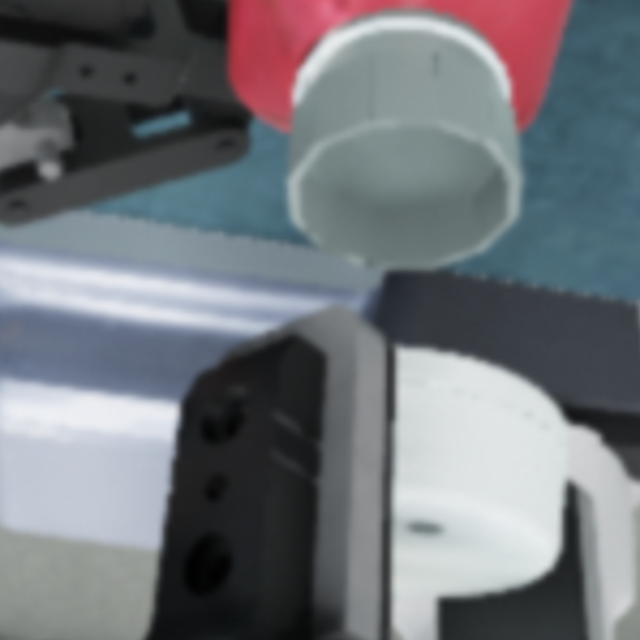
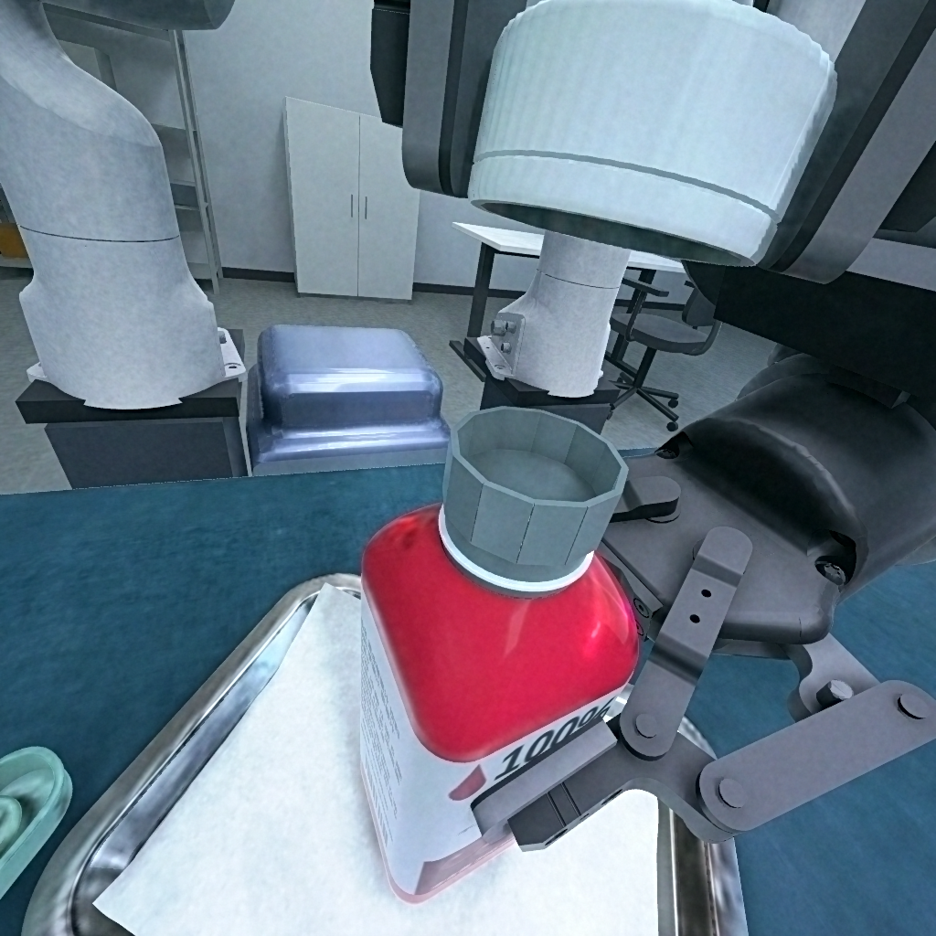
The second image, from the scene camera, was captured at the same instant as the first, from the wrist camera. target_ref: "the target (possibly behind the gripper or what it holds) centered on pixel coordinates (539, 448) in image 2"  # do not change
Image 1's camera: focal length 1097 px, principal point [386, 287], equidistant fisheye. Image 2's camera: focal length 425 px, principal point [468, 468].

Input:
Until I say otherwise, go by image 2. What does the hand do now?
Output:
Tilt the held cap's back end 7.5 deg closer to the camera, pivoting on its leading end. Then slide it straight on.
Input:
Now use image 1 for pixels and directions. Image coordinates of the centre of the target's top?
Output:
[404, 200]
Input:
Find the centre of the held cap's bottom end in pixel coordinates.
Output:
[407, 421]
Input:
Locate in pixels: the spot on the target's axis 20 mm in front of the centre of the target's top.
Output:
[405, 312]
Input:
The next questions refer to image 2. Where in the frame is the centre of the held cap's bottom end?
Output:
[604, 234]
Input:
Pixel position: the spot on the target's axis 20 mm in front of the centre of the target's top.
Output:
[569, 348]
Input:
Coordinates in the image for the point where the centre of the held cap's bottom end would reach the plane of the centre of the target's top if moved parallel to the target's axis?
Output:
[539, 449]
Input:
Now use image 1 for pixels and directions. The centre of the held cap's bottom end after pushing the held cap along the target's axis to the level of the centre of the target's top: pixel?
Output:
[405, 199]
